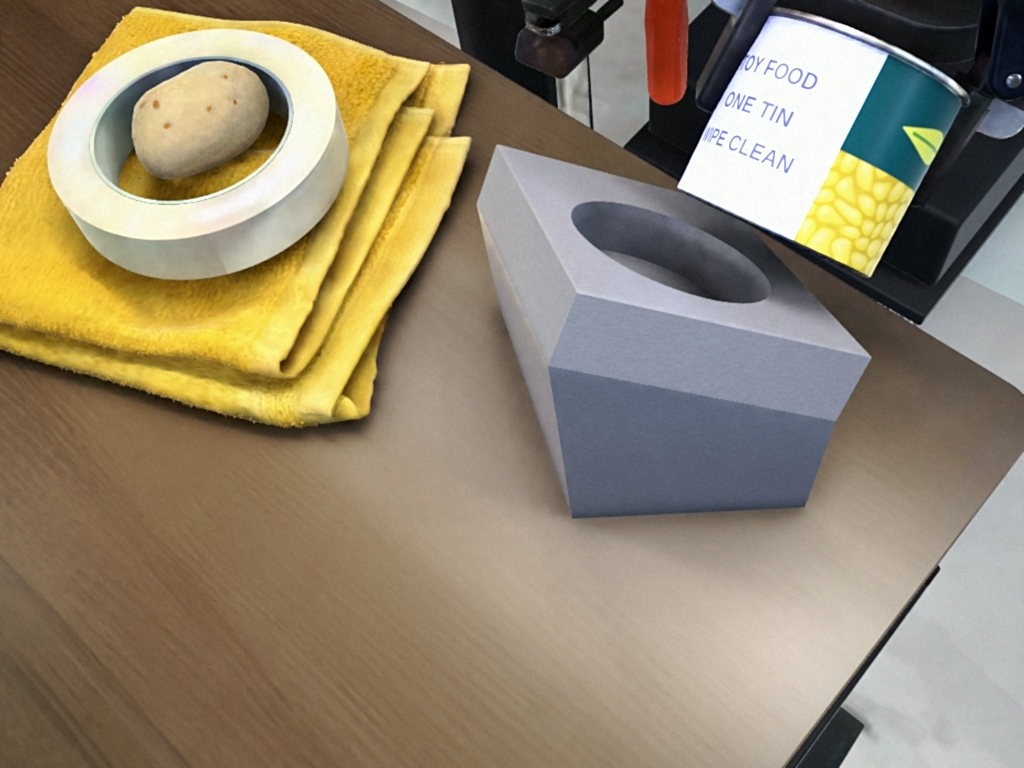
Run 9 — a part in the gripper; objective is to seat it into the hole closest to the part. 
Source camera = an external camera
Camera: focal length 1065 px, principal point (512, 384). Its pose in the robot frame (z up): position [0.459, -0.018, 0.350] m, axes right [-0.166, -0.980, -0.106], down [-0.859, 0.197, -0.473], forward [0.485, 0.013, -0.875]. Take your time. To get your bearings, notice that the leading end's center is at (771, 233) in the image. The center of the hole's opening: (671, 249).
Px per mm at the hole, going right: 3.4
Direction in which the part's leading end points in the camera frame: [-0.41, 0.89, 0.22]
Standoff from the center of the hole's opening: 12.7 mm
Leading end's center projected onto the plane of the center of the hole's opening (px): (753, 270)
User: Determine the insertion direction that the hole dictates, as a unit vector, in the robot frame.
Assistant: [-0.44, 0.48, -0.76]
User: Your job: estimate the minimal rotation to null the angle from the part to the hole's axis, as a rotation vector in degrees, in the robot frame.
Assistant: [-10, -12, -2]
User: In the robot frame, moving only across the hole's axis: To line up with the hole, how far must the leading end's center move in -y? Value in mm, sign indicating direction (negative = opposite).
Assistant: -24.9
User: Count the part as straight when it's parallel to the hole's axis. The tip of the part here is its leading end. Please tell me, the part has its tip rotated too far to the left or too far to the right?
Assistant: Too far to the left.
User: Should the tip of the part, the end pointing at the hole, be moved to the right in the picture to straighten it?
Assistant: Yes
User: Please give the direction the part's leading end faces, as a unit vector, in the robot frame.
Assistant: [-0.59, 0.58, -0.56]
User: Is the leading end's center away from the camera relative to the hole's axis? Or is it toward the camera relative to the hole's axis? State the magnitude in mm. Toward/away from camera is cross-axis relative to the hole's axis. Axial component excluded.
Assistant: Away, 13.4 mm
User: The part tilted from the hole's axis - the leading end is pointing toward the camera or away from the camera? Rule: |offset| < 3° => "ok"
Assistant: Toward
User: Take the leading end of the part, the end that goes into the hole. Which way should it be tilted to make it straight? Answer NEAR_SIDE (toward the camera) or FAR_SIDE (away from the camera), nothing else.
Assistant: FAR_SIDE
